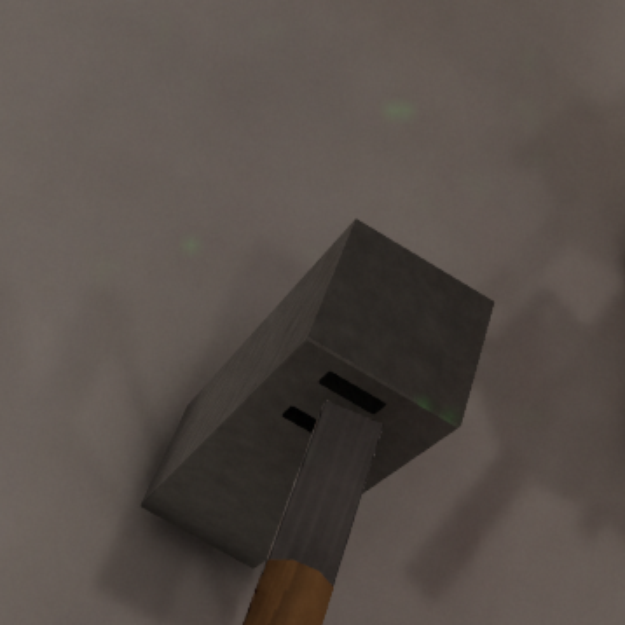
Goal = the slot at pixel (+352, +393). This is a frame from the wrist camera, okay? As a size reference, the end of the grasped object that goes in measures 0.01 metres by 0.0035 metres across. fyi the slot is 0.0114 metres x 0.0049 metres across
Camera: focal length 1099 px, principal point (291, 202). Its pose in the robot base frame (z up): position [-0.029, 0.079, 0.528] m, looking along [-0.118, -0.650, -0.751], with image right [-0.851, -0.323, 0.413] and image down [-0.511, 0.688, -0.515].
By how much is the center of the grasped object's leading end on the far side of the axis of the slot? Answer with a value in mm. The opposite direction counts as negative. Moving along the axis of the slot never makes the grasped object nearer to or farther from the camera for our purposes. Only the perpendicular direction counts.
-6.0
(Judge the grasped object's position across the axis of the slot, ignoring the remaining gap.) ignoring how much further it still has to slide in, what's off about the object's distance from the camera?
it's too close
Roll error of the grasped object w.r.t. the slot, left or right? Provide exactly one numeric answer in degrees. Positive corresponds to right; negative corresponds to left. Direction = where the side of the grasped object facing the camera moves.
-12
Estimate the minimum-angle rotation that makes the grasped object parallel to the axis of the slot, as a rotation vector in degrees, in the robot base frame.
[0, 0, -1]
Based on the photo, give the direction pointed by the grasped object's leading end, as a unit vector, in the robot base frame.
[0.01, -1.00, -0.01]
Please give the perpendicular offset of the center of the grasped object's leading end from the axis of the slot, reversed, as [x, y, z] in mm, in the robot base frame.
[-0.6, 0.0, -6.1]
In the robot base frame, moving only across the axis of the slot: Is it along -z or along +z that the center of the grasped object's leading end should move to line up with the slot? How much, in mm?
-z, 6.1 mm
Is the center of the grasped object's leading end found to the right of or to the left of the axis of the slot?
Right
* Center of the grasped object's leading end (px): (352, 416)
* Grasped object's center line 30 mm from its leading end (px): (293, 590)
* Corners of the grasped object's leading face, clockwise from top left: (325, 398), (384, 423), (378, 433), (320, 409)
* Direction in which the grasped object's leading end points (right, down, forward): [0.31, -0.69, 0.65]
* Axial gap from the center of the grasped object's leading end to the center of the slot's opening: 7.9 mm
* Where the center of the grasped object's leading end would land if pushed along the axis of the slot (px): (366, 377)
